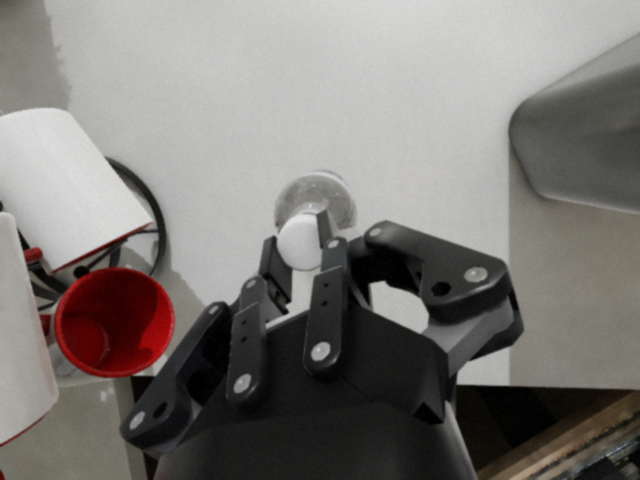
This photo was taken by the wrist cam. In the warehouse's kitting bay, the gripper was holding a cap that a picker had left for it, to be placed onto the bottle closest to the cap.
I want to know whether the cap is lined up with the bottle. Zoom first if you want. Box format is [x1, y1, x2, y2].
[270, 180, 380, 290]
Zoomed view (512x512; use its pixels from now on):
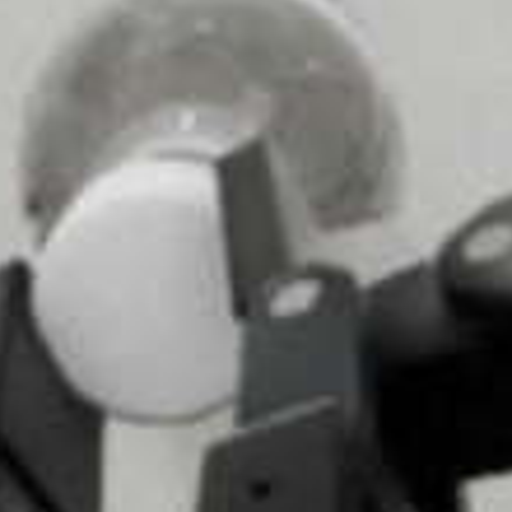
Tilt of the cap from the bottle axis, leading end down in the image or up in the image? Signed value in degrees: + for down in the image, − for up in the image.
0
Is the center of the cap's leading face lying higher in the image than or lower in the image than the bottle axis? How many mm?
2 mm lower
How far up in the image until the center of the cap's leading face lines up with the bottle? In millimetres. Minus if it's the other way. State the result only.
2
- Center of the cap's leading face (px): (167, 278)
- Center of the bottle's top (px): (189, 222)
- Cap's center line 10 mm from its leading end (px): (159, 298)
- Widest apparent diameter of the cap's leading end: 242 px
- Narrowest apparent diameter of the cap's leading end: 232 px
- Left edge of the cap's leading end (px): (47, 276)
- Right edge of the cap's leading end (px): (288, 279)
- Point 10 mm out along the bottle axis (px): (183, 237)
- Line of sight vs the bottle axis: 12 degrees
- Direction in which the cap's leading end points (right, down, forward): [0.05, -0.24, 0.97]
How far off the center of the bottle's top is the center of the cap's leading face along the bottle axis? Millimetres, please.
Can't tell exactly when looking along the axis: roughly 15 to 38 mm. A side view would settle it.
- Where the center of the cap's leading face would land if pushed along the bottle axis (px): (184, 234)
